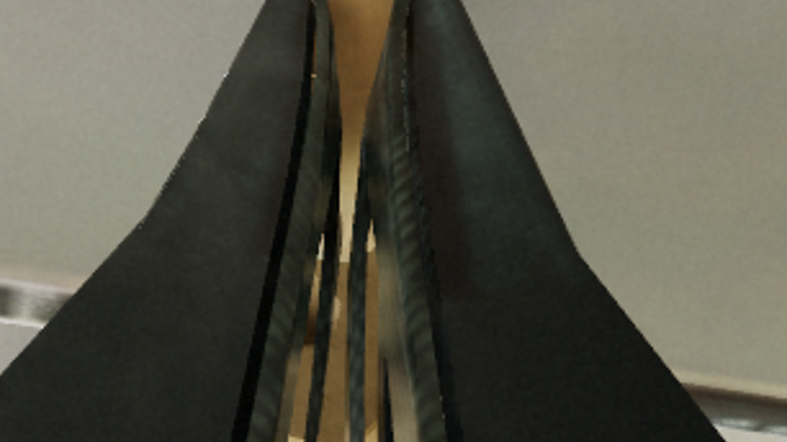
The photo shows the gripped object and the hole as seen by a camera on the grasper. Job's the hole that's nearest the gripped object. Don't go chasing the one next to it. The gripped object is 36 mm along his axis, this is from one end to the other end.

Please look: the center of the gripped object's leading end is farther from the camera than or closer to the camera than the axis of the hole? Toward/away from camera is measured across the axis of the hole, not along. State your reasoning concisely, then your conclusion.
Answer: Leading end at (336, 237), hole at (293, 307)
Gap along the axis ≈ 16.4 mm
Pushed straight in, it lands at (327, 333)
Its miss has a component of 23.2 px closer to the camera
Scale that way ≈ 8.51 px/mm
Offset = 23.2 / 8.51 = 2.7 mm
Final answer: Closer
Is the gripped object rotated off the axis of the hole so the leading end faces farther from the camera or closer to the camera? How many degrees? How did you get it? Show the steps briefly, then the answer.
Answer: If it were straight, the gripped object would be seen about 36° from end-on
It's seen about 41° from end-on
Its back end leans 41 - 36 = 5° farther from the camera, so its leading end points closer to the camera
Final answer: Closer, 5°
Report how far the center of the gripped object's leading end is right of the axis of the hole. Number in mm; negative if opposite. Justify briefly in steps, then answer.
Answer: Leading end at (336, 237), hole at (293, 307)
Gap along the axis ≈ 16.4 mm
Pushed straight in, it lands at (327, 333)
Its miss has a component of 35.3 px right
Scale that way ≈ 9.96 px/mm
Offset = 35.3 / 9.96 = 3.5 mm
Final answer: +3.5
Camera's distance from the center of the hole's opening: 13.5 cm
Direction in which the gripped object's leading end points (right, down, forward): [-0.01, 0.72, 0.69]
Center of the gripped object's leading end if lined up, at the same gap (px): (299, 210)
